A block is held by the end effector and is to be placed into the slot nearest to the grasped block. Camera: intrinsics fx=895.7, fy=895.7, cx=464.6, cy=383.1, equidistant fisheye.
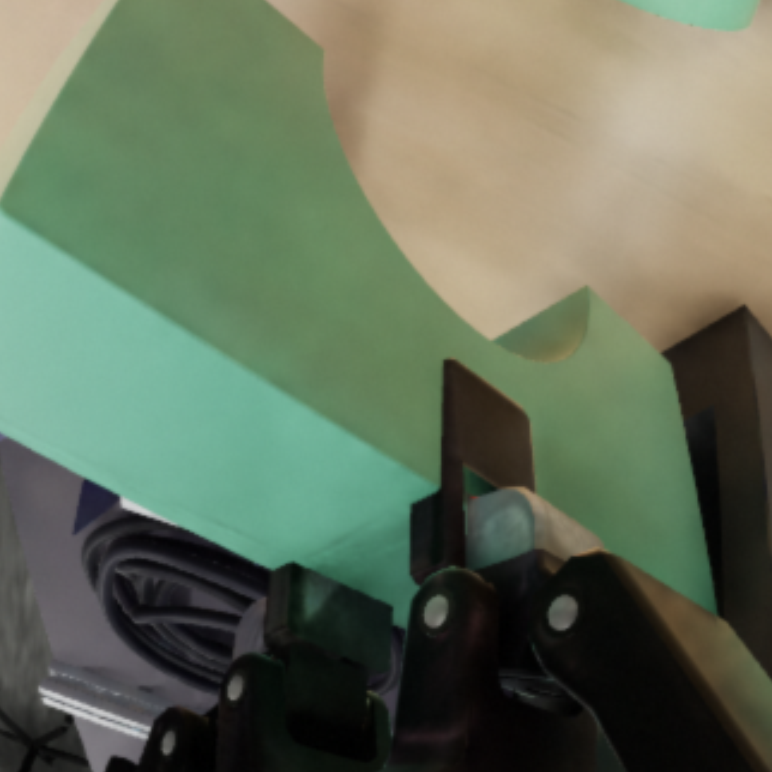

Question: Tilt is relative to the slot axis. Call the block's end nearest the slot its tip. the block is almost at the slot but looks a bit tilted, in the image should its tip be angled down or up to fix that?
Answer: its tip should be angled down.
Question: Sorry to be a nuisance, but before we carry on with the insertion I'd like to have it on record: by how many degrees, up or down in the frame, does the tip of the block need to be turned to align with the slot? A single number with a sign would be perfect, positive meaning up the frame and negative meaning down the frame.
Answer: -5°
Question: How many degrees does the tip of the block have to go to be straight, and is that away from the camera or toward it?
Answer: 14°, toward the camera
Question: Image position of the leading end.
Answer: (629, 523)
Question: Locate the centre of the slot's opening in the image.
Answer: (654, 547)
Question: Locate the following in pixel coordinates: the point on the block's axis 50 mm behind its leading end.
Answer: (491, 429)
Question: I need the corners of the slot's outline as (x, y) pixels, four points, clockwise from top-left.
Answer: (601, 463), (714, 404), (725, 660), (579, 709)
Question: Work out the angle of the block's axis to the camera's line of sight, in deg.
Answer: 40 degrees
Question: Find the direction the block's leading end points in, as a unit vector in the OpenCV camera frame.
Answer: [0.66, 0.47, 0.59]
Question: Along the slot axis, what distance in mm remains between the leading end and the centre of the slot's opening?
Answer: 10.0 mm
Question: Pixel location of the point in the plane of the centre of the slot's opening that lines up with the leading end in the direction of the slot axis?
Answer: (654, 546)
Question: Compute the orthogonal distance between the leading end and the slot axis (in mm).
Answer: 0.3 mm
